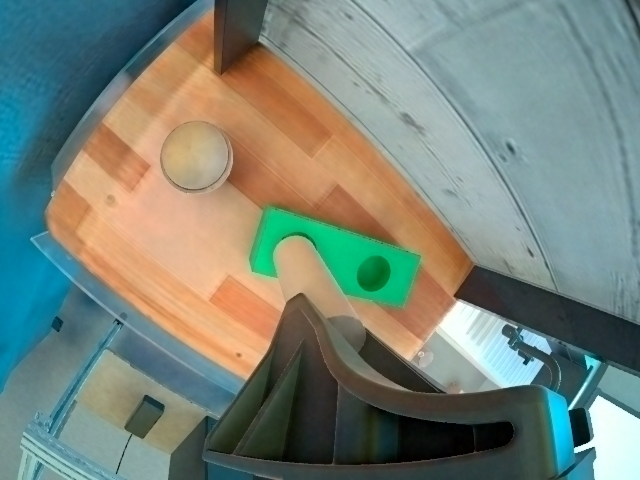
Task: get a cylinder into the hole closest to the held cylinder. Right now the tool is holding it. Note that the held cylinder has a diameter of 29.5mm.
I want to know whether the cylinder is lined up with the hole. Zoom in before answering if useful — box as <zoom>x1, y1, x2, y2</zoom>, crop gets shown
<zoom>250, 210, 360, 320</zoom>
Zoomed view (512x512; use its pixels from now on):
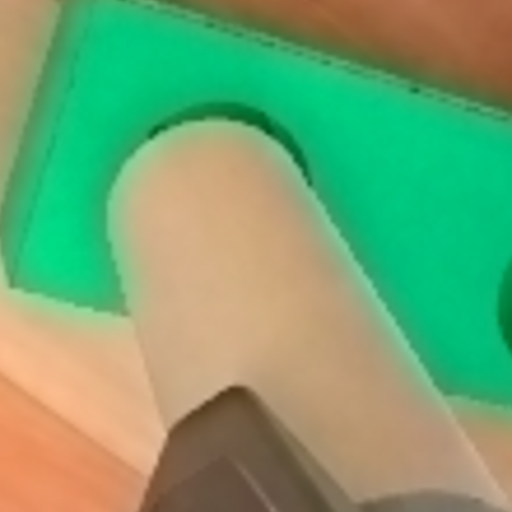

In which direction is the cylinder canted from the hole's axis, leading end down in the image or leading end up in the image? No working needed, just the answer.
up

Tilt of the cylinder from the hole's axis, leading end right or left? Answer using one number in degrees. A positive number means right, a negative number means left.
1
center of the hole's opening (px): (217, 198)
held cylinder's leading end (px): (207, 214)
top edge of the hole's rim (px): (216, 101)
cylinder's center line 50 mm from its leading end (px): (287, 393)
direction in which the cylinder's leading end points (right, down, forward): [-0.26, -0.37, 0.89]
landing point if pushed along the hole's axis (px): (192, 197)
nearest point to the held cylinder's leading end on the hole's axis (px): (234, 215)
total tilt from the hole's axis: 12°
